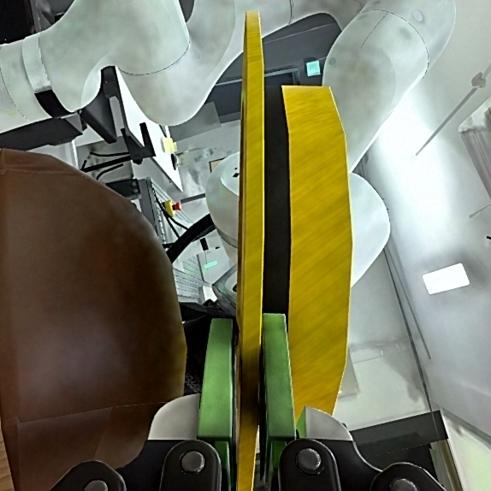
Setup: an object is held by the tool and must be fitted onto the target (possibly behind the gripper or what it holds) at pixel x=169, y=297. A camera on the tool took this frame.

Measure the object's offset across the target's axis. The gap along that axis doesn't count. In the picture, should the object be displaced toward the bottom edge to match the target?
Yes
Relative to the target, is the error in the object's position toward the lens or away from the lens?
Away from the lens
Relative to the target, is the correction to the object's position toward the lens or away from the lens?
Toward the lens
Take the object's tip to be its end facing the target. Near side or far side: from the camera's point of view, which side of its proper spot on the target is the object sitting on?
Far side
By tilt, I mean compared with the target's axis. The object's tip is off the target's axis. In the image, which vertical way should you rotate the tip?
Down
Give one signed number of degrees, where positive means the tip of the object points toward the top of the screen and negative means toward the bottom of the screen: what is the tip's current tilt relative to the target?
15.9
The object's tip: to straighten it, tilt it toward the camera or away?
Away, by 4.8°.
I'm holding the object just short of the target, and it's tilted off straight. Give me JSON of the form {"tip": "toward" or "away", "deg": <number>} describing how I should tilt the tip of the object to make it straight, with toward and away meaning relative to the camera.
{"tip": "away", "deg": 4.8}
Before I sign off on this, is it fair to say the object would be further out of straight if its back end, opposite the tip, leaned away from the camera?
Yes
